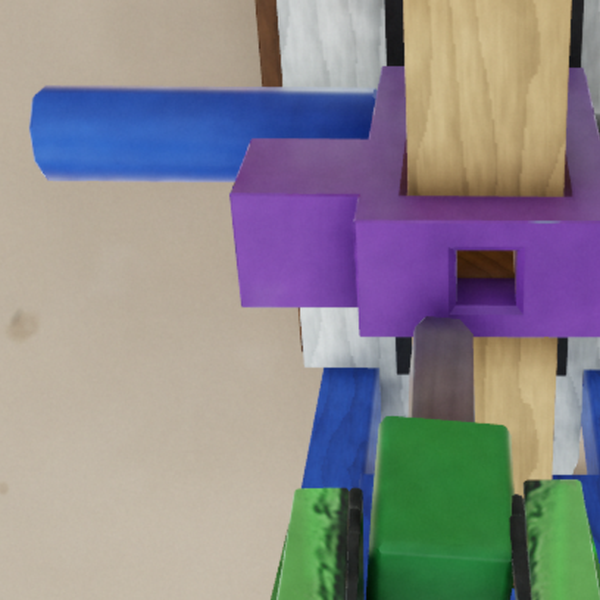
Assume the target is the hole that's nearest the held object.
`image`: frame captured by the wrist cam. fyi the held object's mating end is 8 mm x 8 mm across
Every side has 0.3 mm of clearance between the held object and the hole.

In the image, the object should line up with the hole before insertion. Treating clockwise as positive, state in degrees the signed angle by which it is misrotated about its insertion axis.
+7°
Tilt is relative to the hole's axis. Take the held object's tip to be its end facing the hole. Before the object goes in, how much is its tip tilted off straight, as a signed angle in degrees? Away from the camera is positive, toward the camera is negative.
-7°
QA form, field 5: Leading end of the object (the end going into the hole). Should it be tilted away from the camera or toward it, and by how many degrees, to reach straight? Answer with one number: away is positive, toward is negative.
7°
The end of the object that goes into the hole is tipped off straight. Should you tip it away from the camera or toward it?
away
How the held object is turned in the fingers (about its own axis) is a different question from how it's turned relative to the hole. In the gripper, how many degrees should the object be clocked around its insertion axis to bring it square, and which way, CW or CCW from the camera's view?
6° CCW
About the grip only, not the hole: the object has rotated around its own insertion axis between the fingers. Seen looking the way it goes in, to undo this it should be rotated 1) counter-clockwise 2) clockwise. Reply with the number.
1
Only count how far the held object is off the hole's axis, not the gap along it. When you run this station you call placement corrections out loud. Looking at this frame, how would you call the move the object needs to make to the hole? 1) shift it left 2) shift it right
2
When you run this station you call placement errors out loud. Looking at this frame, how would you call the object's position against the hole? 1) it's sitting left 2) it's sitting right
1
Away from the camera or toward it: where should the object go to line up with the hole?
Toward it
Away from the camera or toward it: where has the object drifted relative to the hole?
Away from it
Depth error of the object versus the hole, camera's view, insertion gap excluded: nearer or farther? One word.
farther
